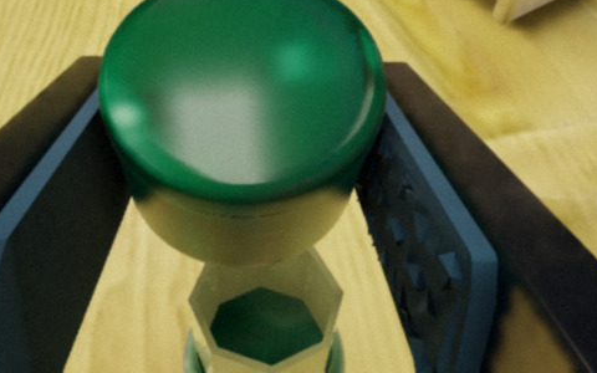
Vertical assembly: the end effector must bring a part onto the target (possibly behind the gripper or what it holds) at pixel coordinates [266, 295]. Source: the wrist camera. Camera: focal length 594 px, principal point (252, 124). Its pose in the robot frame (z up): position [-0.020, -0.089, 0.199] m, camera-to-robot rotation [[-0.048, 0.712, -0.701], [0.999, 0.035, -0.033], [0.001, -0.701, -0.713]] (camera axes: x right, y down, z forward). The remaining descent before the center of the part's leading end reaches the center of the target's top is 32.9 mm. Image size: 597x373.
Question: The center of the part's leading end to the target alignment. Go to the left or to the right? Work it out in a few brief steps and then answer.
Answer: Bottom at (241, 159), target at (266, 295)
Gap along the axis ≈ 32.9 mm
Pushed straight on, it lands at (243, 272)
Its miss has a component of 23.3 px to the left
Scale that way ≈ 5.29 px/mm
Offset = 23.3 / 5.29 = 4.4 mm
Answer: Right
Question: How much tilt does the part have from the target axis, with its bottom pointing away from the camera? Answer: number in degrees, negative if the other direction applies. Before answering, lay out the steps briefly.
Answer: If it were straight, the part would be seen about 41° from end-on
It's seen about 29° from end-on
Its back end leans 41 - 29 = 12° nearer to the camera, so its bottom points further from the camera
Answer: 12
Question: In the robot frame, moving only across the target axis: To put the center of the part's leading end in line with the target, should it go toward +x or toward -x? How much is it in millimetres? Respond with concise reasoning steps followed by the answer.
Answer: Move to the right ≈ 4.4 mm, along [-0.04, 1.00, 0.00]
Move further from the camera ≈ -4.7 mm, along [-1.00, -0.04, 0.00]
x: 4.4 × -0.04 + -4.7 × -1.0 = 4.5 mm
Answer: 4.5 mm +x
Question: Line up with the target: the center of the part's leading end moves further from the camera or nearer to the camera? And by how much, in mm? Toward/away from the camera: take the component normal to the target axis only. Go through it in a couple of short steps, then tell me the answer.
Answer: Bottom at (241, 159), target at (266, 295)
Gap along the axis ≈ 32.9 mm
Pushed straight on, it lands at (243, 272)
Its miss has a component of 22.6 px further from the camera
Scale that way ≈ 4.76 px/mm
Offset = 22.6 / 4.76 = 4.7 mm
Answer: 4.7 mm nearer
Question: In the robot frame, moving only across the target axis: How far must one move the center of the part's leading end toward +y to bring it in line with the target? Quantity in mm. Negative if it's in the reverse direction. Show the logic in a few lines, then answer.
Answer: Move to the right ≈ 4.4 mm, along [-0.04, 1.00, 0.00]
Move further from the camera ≈ -4.7 mm, along [-1.00, -0.04, 0.00]
y: 4.4 × 1.0 + -4.7 × -0.04 = 4.6 mm
Answer: 4.6
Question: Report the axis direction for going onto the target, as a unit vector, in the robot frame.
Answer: [0.00, 0.00, -1.00]
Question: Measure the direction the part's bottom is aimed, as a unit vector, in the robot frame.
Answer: [-0.20, -0.03, -0.98]
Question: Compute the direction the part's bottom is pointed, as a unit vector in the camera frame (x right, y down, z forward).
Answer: [-0.02, 0.54, 0.84]
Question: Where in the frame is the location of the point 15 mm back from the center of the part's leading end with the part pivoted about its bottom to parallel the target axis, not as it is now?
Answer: (240, 86)
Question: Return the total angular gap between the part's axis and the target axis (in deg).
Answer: 12
